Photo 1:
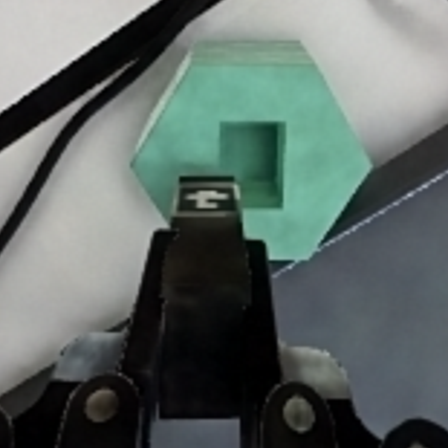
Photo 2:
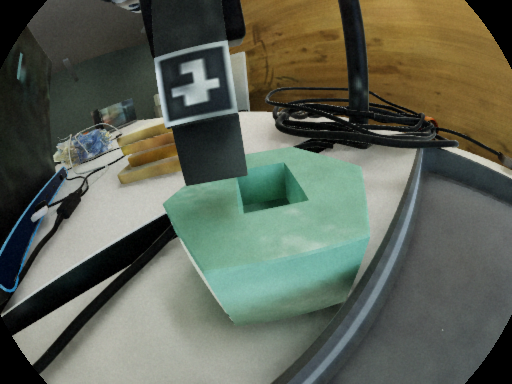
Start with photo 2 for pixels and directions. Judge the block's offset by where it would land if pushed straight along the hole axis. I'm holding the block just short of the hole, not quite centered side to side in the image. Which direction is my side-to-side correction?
Rightward.
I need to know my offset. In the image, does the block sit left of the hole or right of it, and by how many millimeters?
Left of it, 17 mm
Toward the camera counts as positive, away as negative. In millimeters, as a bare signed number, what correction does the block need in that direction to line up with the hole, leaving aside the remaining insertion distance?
-7
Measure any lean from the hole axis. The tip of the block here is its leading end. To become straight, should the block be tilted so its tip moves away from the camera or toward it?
It should be tilted so its tip moves away from the camera.
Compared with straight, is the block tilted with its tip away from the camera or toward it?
It's tilted with its tip toward the camera.
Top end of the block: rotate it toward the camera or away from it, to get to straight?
Toward
